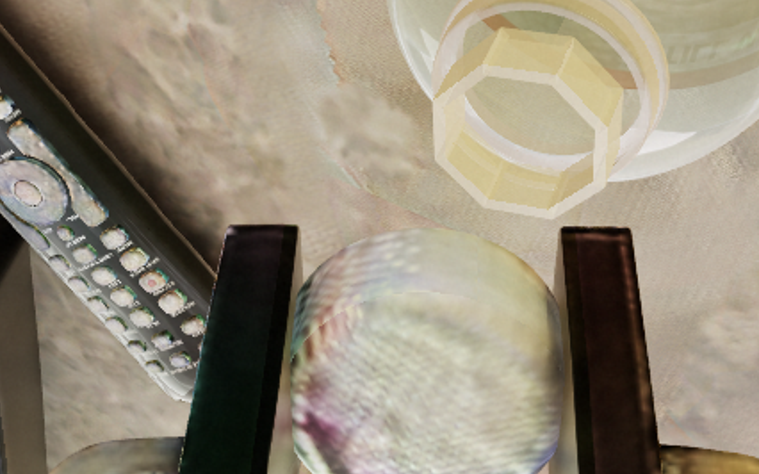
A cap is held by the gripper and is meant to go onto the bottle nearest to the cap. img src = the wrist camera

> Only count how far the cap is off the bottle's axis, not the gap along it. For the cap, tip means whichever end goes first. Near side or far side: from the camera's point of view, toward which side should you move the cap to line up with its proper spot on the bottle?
Far side

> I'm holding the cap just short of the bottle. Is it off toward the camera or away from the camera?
It's off toward the camera.

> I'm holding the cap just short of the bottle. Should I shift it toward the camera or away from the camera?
I should shift it away from the camera.

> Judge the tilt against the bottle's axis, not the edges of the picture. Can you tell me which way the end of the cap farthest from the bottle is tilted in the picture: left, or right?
Right

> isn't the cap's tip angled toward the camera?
no
